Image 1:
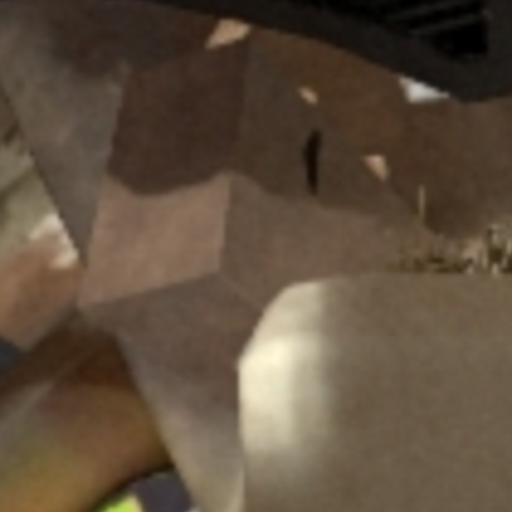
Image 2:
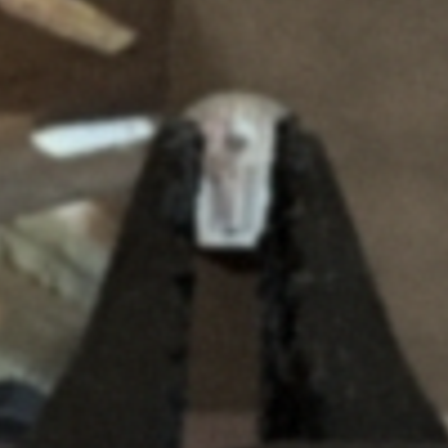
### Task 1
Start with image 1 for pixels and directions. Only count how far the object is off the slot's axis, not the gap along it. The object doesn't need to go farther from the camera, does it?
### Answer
Yes, it does.
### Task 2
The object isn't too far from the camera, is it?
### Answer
No, it isn't.
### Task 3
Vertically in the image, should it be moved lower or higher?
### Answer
Lower
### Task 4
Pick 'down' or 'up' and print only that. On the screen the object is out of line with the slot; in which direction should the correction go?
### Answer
down
